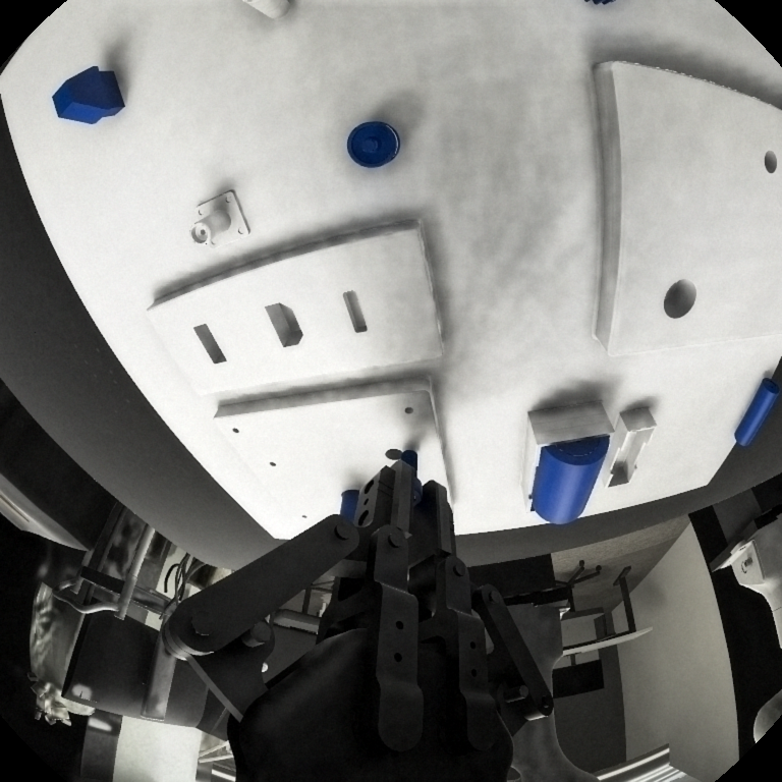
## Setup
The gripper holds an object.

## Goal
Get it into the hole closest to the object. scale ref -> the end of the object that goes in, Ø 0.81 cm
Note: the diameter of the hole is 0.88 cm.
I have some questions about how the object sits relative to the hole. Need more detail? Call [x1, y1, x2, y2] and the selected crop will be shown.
[330, 400, 440, 510]
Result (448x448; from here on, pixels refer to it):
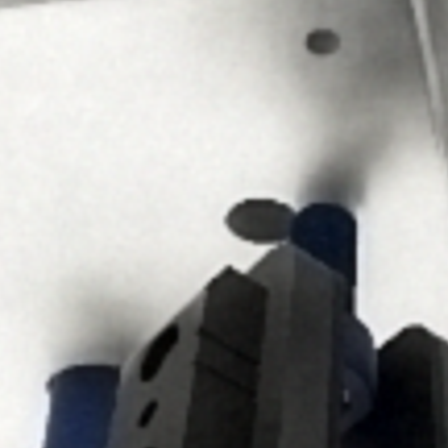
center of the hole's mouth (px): (262, 222)
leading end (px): (323, 225)
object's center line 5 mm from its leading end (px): (322, 253)
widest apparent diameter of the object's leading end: 69 px
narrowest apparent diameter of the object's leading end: 52 px
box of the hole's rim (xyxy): [226, 199, 298, 243]
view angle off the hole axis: 52.5°
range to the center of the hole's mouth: 17.4 cm
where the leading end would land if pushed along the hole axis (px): (324, 209)
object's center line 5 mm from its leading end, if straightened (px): (322, 259)

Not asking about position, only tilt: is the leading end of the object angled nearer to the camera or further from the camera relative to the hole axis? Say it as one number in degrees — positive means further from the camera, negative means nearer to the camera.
12.1

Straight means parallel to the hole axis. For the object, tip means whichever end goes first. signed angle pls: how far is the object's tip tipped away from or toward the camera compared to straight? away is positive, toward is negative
+12.1°

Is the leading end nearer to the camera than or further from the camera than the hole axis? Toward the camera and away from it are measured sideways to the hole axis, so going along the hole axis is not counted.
nearer

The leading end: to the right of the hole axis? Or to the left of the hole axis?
right
